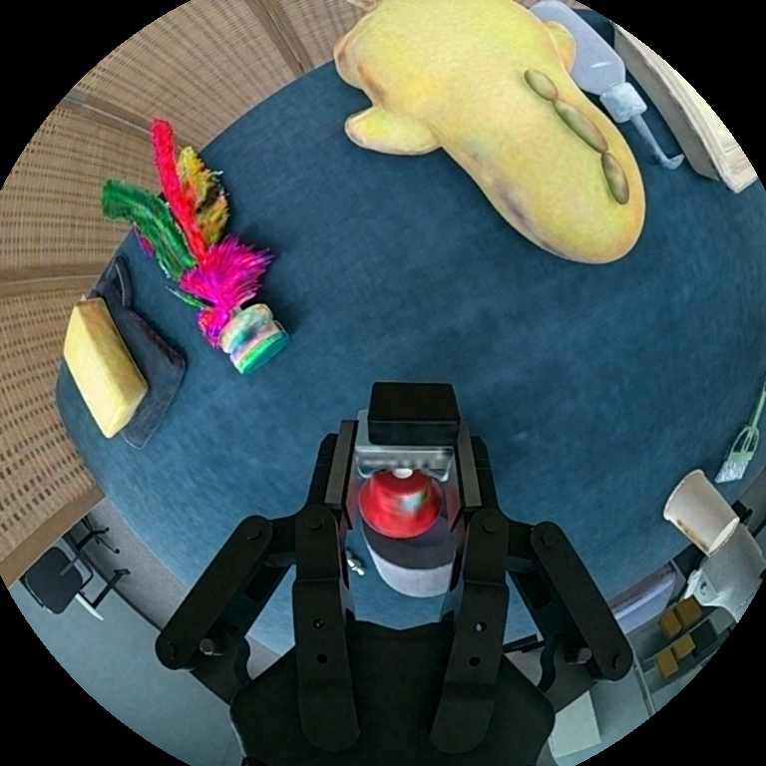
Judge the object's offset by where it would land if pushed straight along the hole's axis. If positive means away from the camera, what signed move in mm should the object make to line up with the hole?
+4.0 mm
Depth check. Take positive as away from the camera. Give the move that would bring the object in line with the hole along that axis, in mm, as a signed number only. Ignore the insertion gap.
+4.0
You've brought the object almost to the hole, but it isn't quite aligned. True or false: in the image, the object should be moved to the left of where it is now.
False
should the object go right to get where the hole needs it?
yes
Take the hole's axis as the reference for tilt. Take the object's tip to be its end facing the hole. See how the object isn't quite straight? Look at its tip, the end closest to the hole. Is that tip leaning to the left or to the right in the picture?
Left
